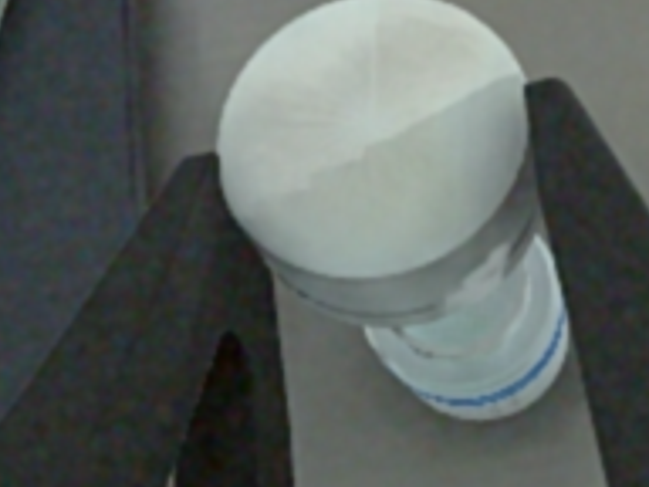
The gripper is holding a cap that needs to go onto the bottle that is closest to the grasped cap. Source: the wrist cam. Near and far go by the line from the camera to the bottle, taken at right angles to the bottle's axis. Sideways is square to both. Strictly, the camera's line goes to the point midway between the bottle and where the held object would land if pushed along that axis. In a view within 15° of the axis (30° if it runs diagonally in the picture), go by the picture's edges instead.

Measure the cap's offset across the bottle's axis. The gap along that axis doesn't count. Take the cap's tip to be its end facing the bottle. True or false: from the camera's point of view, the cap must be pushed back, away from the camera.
True
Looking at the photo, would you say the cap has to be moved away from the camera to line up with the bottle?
Yes
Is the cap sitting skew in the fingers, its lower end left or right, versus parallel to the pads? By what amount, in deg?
2° left
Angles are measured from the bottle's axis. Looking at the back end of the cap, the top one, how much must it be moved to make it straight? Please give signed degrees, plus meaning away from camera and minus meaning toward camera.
-4°
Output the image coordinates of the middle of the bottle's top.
(450, 280)
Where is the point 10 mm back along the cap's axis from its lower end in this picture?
(373, 136)
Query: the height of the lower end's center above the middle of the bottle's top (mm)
55.0
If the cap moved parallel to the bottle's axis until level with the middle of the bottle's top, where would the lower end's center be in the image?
(473, 316)
